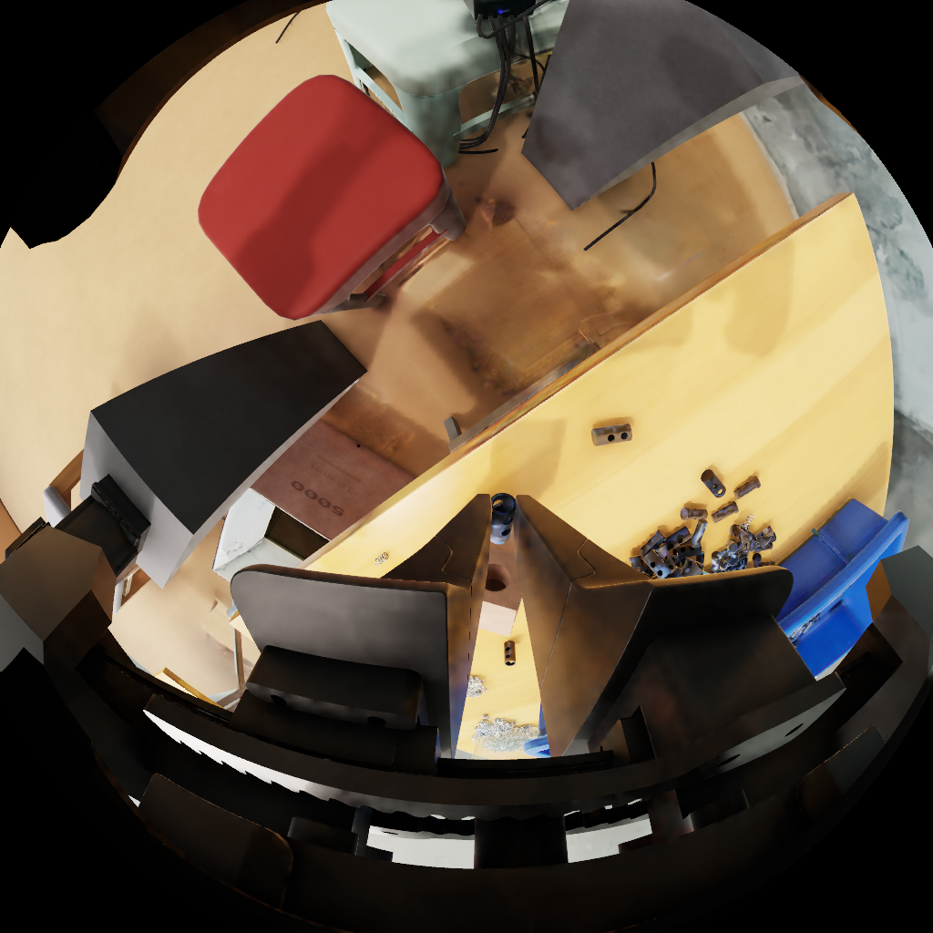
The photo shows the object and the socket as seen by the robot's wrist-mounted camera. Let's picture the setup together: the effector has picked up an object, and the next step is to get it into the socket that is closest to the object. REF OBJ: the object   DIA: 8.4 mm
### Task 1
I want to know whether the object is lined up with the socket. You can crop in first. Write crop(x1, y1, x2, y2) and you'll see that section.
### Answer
crop(410, 450, 580, 620)
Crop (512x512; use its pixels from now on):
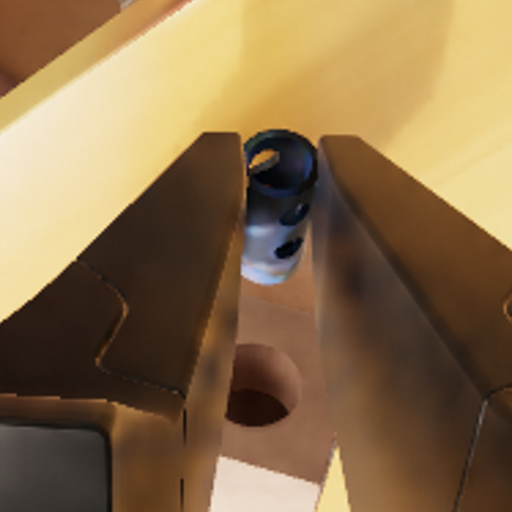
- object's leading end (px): (267, 253)
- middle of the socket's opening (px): (252, 384)
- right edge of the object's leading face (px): (303, 257)
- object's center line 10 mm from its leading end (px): (273, 205)
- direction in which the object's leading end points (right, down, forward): [0.00, 0.66, 0.75]
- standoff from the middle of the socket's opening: 13.9 mm
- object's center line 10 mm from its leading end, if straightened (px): (273, 195)
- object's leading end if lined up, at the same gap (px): (260, 316)
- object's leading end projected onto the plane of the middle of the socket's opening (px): (259, 323)
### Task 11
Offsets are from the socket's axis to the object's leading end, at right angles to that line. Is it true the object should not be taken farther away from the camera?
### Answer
Yes
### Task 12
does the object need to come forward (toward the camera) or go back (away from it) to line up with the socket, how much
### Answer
forward, 8.9 mm
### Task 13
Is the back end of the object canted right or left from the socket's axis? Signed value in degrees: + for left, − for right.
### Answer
-1
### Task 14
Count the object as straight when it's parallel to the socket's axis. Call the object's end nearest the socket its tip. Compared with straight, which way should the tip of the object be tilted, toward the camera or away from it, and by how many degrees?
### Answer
Toward the camera, 8°
